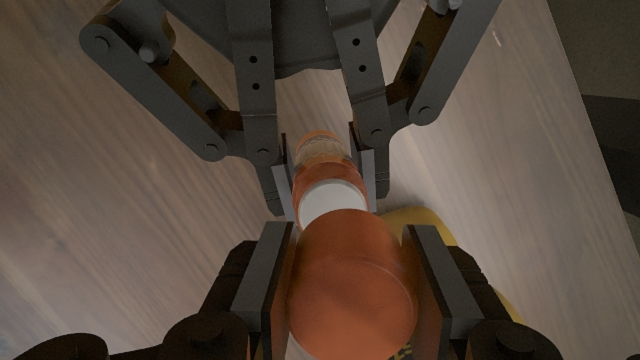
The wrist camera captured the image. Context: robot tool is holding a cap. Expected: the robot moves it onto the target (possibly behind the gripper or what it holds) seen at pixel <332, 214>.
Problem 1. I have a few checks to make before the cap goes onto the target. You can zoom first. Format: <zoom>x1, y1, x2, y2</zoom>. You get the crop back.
<zoom>270, 120, 490, 340</zoom>
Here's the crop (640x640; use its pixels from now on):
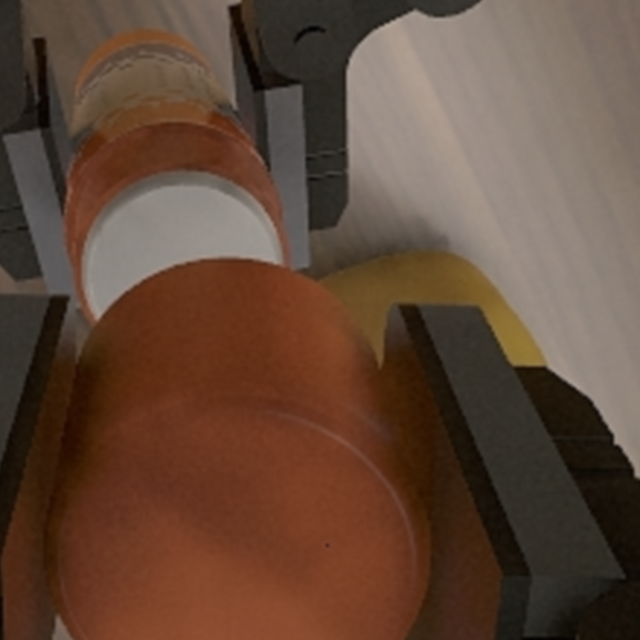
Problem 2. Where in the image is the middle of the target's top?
(182, 274)
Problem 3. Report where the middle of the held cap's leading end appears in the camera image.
(226, 400)
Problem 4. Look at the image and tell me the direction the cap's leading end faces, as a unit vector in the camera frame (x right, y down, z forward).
[0.04, -0.29, 0.96]
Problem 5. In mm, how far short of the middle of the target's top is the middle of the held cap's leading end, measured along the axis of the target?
28.8 mm
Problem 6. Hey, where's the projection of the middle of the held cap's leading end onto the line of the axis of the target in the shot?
(203, 386)
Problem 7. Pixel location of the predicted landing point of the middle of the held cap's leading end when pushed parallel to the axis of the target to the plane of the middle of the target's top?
(201, 286)
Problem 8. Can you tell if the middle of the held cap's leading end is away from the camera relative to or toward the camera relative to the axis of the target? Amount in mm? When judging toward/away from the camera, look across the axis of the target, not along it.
1.8 mm away
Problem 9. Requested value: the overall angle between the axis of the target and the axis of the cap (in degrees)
4
